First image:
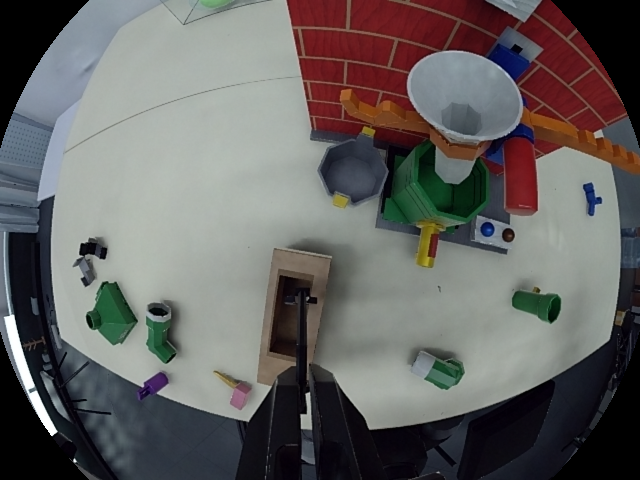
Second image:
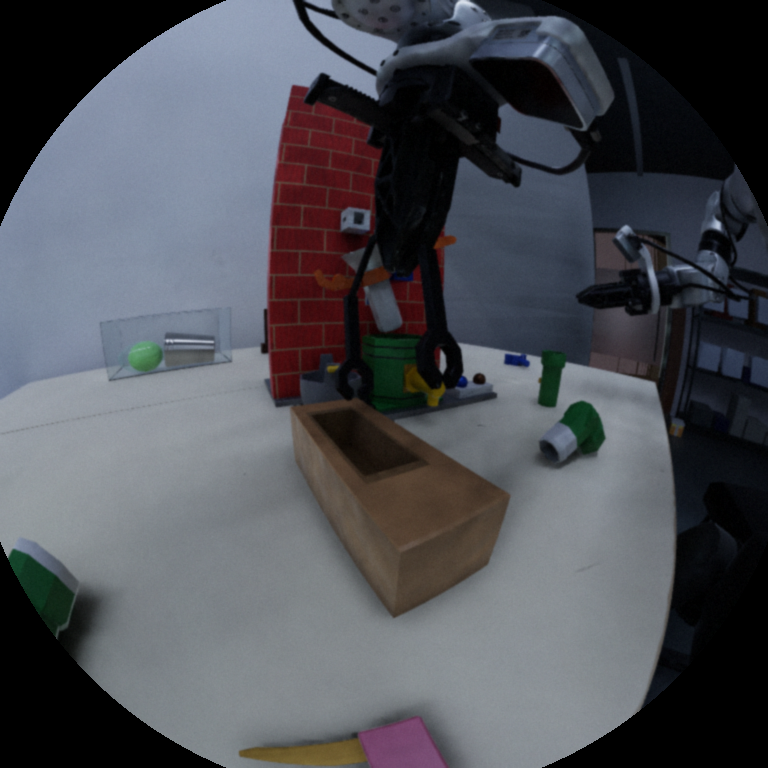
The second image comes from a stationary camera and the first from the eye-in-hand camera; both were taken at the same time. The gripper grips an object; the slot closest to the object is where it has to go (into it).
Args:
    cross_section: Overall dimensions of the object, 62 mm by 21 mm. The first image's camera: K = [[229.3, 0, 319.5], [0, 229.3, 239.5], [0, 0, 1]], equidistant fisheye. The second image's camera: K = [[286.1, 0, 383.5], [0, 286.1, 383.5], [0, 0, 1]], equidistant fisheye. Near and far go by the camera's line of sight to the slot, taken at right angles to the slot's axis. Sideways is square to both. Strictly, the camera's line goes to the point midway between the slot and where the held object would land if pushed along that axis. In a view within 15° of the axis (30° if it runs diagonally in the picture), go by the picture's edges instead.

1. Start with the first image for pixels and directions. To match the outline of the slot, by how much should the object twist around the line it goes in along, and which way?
Clockwise, 8°.
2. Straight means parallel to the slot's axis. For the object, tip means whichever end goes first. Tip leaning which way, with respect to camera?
Away from the camera.
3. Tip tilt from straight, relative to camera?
21° away from the camera.
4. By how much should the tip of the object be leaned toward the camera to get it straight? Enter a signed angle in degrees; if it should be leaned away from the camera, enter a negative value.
21°
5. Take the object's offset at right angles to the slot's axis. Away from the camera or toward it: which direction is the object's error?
Away from the camera.
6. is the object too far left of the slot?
no
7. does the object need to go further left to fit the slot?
yes
